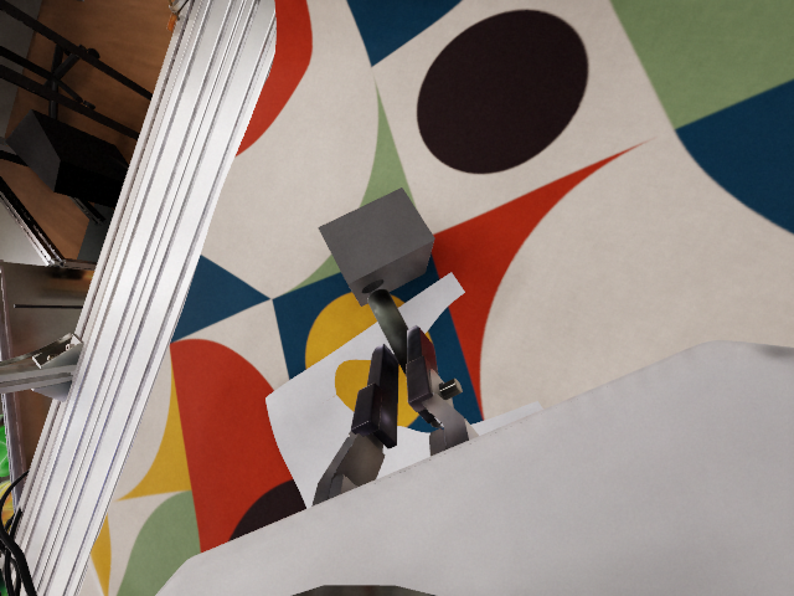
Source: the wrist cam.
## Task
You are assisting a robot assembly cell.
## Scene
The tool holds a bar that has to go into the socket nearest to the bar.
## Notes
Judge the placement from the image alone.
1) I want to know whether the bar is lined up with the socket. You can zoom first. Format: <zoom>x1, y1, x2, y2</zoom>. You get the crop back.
<zoom>300, 240, 430, 370</zoom>
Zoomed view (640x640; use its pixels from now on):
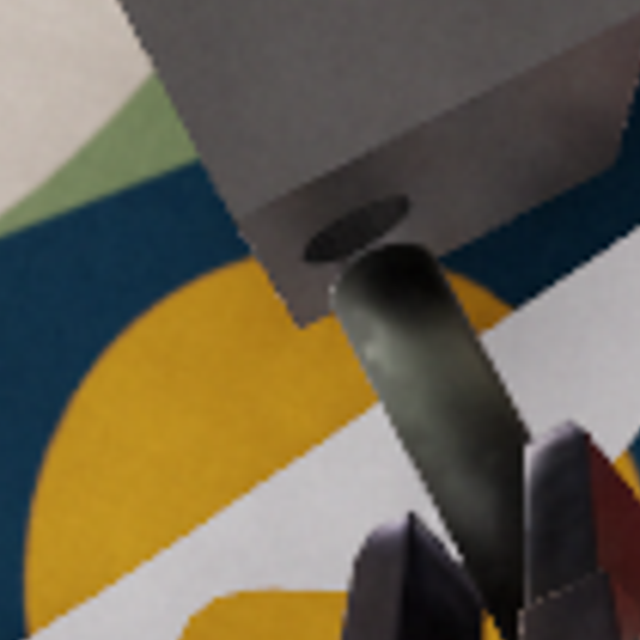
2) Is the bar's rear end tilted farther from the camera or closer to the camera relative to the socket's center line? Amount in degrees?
Farther, 2°
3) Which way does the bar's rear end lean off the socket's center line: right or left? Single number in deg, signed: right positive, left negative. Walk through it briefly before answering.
Leading end at (368, 254)
30 mm back along its center line: (473, 454)
If it were straight, that would be at (477, 451)
The difference has a component of 4.1 px left
At about 7.83 px/mm, that's 4.1 / 7.83 = 0.5 mm
Its rear end leans asin(0.5 / 30) = 1° that way, so its leading end points right
Answer: -1
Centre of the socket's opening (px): (357, 231)
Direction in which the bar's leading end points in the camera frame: [-0.47, -0.86, 0.20]
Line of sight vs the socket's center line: 72°
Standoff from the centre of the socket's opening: 4.0 mm
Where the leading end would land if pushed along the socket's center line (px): (354, 228)
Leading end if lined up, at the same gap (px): (371, 256)
